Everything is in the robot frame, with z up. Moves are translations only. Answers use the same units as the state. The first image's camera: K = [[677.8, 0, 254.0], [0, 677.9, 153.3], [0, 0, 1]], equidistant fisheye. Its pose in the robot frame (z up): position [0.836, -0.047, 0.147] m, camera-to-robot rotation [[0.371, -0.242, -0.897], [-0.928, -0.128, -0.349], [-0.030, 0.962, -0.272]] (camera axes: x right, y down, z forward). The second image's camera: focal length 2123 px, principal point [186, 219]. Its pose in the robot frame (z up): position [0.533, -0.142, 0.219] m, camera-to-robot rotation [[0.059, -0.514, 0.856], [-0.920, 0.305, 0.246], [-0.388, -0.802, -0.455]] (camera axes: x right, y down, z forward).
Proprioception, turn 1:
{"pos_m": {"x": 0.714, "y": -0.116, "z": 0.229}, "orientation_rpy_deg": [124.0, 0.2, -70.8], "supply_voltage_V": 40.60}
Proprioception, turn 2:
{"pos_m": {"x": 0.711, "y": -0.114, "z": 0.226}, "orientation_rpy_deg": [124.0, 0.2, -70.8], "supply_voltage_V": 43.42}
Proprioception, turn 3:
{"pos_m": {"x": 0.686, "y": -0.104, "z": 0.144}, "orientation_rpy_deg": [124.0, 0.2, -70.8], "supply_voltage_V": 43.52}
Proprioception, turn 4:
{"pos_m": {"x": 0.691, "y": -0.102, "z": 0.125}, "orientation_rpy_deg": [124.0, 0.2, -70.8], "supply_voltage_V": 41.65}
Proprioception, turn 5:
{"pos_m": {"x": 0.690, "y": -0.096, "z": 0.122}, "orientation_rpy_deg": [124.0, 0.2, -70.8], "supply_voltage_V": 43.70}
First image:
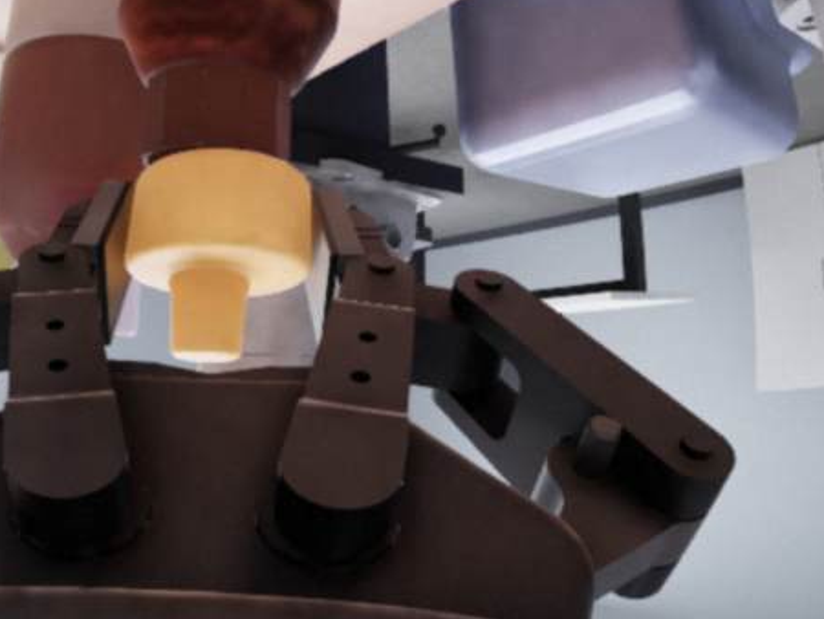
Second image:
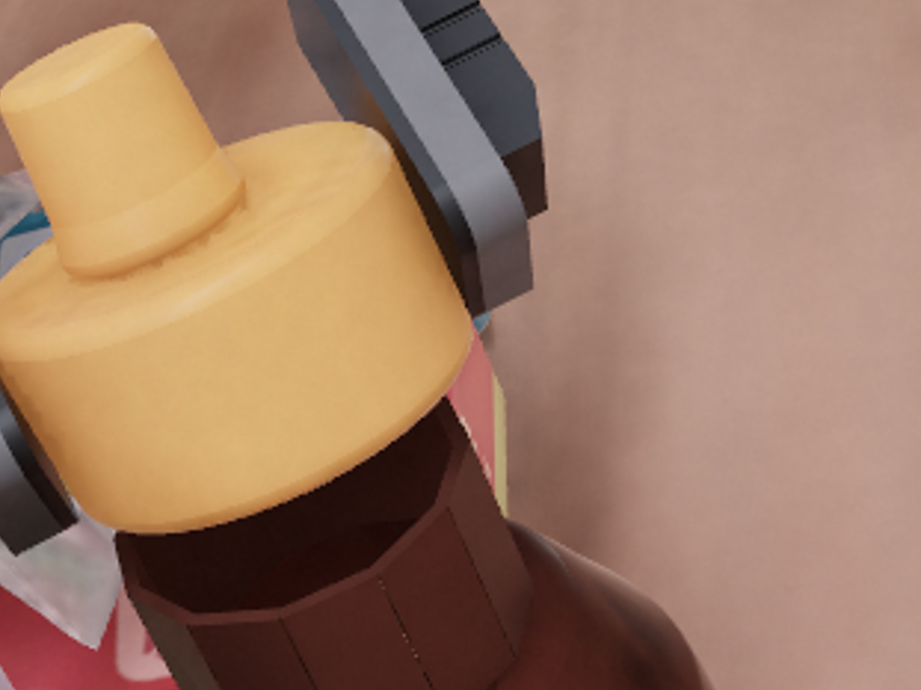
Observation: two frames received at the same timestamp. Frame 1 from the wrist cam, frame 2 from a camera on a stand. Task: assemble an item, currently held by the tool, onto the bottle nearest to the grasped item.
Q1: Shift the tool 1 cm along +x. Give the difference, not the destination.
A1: {"x": 0.010, "y": 0.000, "z": 0.000}

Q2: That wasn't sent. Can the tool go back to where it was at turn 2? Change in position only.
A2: {"x": 0.021, "y": -0.018, "z": 0.104}

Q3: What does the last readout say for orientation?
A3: [124.0, 0.2, -70.8]

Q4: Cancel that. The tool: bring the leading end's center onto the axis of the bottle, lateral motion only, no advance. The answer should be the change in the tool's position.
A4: {"x": -0.003, "y": 0.001, "z": 0.000}
